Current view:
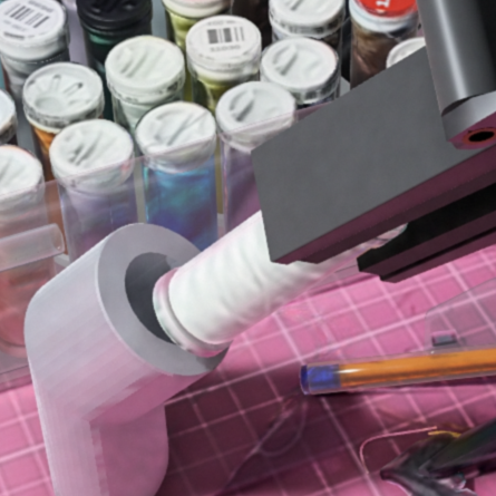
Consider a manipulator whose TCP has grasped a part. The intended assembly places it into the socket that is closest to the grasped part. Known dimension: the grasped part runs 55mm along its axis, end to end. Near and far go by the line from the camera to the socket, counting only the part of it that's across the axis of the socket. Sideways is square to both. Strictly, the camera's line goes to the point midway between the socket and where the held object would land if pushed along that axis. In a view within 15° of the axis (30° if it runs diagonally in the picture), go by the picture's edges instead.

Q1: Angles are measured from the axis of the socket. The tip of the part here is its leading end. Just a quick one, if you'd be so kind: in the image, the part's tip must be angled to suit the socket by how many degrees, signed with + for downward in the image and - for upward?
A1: -2°

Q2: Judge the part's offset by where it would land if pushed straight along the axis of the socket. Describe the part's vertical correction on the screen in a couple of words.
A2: Move it up

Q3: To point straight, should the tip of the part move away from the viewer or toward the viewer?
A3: away

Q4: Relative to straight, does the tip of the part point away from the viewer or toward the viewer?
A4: toward
